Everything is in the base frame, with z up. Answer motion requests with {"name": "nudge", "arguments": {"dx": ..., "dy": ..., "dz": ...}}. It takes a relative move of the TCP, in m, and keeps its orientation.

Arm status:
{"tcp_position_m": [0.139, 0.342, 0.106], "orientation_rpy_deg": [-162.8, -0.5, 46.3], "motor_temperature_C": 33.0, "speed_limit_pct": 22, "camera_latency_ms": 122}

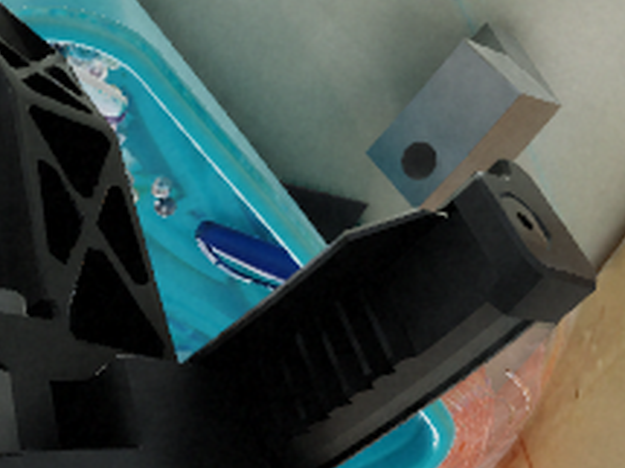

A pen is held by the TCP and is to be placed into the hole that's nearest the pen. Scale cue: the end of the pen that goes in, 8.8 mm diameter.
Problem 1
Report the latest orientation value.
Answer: [-162.8, -0.5, 46.3]
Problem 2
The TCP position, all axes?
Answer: [0.139, 0.342, 0.106]
